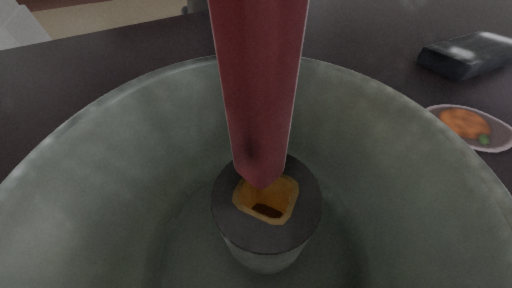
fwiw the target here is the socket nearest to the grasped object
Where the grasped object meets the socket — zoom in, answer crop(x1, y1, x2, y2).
crop(110, 0, 370, 260)
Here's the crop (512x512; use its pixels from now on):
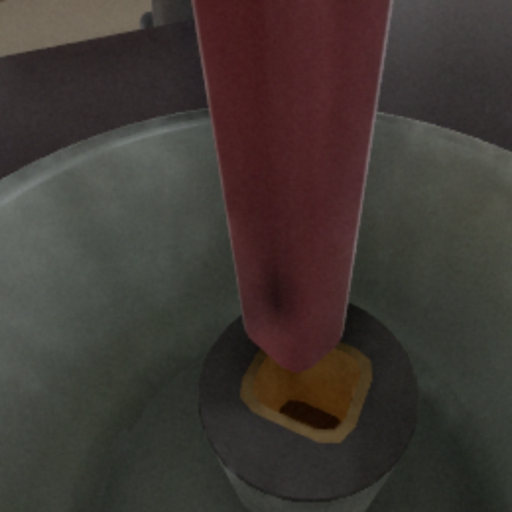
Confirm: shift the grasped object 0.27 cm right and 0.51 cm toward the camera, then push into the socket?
Not yet. Tilt the grasped object's back end 3 deg toward the camera, pivoting on its lower end. Turn it 20 deg counterclockwise, as seen from its back end. Then make that move, and push it straight in.
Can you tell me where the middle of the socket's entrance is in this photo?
[307, 378]
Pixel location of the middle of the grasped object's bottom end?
[293, 329]
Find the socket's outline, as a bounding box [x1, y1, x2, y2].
[253, 335, 359, 429]
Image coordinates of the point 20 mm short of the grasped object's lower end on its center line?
[292, 249]
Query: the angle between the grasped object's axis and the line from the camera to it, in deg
37 deg
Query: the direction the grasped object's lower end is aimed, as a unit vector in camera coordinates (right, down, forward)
[0.02, 0.69, 0.72]
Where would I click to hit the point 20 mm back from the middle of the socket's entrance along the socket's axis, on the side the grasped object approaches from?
[308, 320]
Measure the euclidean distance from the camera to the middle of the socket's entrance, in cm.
7.9 cm
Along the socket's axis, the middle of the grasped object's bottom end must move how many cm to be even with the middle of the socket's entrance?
0.99 cm
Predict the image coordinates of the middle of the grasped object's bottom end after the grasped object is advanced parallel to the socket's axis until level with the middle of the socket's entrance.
[293, 355]
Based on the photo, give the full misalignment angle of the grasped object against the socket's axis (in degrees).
3 deg
